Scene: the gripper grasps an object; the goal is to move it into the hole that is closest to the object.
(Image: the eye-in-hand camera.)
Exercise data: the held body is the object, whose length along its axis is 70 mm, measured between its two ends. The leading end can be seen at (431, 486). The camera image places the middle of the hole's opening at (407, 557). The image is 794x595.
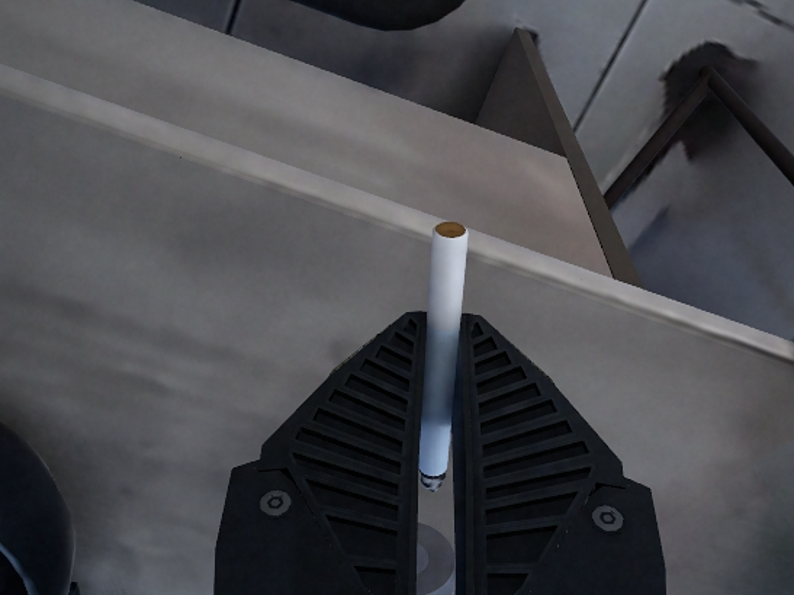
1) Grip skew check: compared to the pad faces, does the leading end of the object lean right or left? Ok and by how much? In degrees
0°
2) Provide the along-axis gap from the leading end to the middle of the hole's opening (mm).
23.0 mm
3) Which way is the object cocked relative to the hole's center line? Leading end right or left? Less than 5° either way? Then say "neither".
neither
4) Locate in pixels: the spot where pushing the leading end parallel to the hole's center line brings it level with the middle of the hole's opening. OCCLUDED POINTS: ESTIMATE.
(424, 557)
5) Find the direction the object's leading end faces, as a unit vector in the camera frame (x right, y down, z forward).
[-0.05, 0.83, 0.55]
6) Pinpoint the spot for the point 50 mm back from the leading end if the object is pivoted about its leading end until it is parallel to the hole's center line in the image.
(449, 299)
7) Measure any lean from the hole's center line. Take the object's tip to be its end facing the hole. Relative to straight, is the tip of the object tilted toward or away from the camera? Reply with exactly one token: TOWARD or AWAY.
AWAY
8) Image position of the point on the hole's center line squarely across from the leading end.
(413, 485)
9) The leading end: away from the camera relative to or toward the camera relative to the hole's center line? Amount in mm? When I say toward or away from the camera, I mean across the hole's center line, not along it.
away, 0.3 mm
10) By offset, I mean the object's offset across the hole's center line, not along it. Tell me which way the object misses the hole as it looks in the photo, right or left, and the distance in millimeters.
Right, 4.0 millimeters
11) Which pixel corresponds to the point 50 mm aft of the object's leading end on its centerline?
(444, 315)
